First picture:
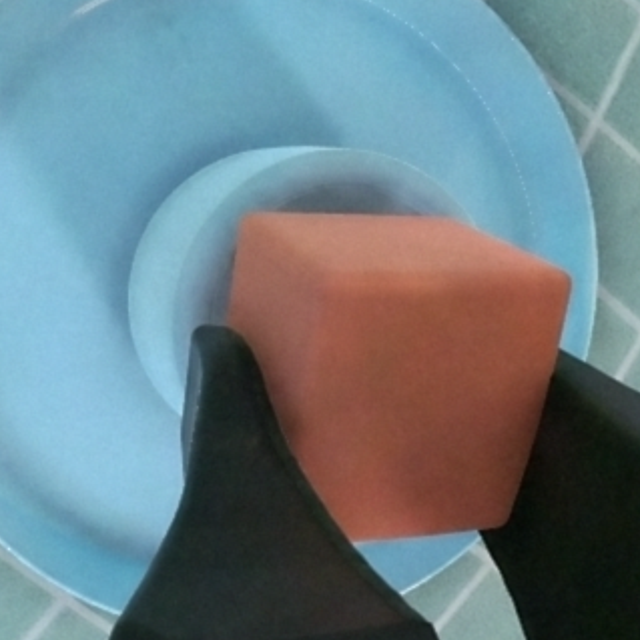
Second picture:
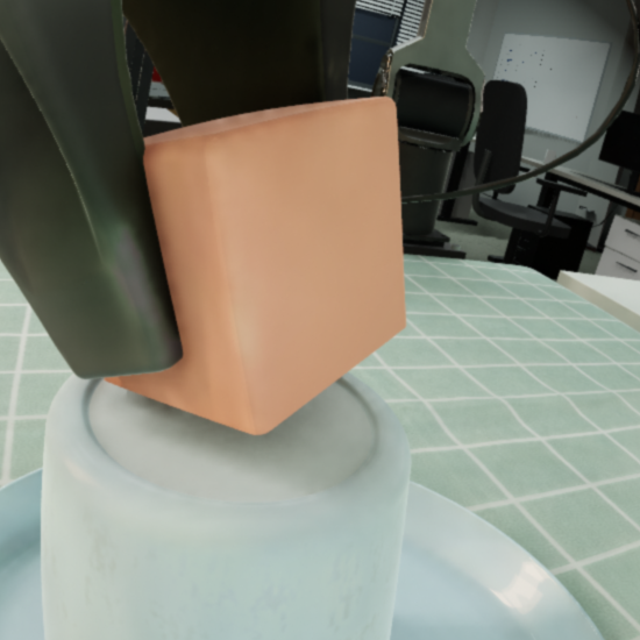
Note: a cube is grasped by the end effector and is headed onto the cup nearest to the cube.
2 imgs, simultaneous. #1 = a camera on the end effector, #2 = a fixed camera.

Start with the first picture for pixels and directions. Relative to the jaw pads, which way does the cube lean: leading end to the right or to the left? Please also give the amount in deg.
0 deg
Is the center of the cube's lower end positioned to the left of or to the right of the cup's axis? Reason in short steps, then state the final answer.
Leading end at (336, 328), cup at (346, 325)
Gap along the axis ≈ 9.1 mm
Pushed straight on, it lands at (324, 323)
Its miss has a component of 21.8 px to the left
Scale that way ≈ 6.01 px/mm
Offset = 21.8 / 6.01 = 3.6 mm
So: Left
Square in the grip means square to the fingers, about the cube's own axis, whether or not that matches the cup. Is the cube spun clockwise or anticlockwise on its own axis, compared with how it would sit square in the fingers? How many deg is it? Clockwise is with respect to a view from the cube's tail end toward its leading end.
Clockwise, 5 deg
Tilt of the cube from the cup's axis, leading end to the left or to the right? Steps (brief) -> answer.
Leading end at (336, 328)
30 mm back along its center line: (419, 411)
If it were straight, that would be at (387, 351)
The difference has a component of 37.5 px to the right
At about 7.97 px/mm, that's 37.5 / 7.97 = 4.7 mm
Its tail end leans asin(4.7 / 30) = 9° that way, so its leading end points to the left
So: Left
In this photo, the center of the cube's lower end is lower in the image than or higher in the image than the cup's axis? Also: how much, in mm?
Higher, 0.3 mm
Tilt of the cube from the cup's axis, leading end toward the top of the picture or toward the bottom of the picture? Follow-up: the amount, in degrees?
Up, 14 deg
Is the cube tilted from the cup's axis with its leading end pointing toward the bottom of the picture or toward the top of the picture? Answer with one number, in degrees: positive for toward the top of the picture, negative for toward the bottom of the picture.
14
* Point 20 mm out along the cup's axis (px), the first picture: (376, 337)
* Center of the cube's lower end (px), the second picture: (255, 350)
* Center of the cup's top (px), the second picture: (231, 410)
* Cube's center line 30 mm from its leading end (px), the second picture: (224, 146)
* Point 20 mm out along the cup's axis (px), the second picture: (247, 285)
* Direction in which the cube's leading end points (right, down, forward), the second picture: [0.06, 0.90, 0.44]
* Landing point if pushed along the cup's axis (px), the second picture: (248, 403)
